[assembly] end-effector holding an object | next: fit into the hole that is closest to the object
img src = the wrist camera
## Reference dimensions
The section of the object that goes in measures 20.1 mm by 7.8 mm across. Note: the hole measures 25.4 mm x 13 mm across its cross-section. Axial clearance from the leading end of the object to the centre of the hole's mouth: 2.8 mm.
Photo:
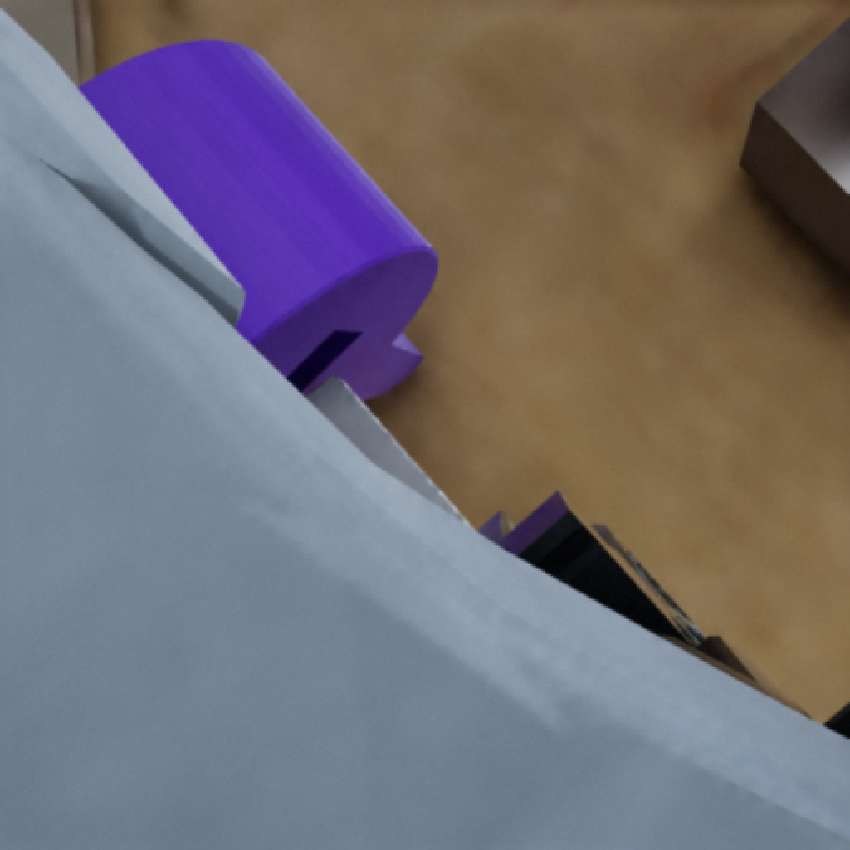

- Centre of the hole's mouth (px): x=292, y=386
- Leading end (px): x=289, y=416
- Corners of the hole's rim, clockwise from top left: x=219, y=443, x=334, y=330, x=363, y=332, x=255, y=436
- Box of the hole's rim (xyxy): [219, 330, 363, 443]
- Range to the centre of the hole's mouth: 15.1 cm
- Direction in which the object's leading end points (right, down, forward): [-0.65, -0.74, 0.18]
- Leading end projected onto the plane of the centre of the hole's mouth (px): x=278, y=403

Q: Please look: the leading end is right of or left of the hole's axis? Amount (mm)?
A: Left, 3.4 mm

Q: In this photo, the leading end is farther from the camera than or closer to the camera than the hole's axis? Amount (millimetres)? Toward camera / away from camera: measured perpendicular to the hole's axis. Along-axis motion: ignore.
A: Farther, 2.6 mm

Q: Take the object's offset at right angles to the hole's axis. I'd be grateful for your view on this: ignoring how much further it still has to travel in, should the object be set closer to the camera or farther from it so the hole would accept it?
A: closer

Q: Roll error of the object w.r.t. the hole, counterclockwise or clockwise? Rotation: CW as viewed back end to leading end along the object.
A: Clockwise

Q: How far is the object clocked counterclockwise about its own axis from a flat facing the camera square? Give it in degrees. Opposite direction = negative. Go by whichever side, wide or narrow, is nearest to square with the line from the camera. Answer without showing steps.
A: 6.6

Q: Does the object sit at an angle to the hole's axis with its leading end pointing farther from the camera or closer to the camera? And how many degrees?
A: Farther, 3.8°

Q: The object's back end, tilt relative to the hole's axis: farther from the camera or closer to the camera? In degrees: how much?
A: Closer, 3.8°
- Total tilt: 3.8°
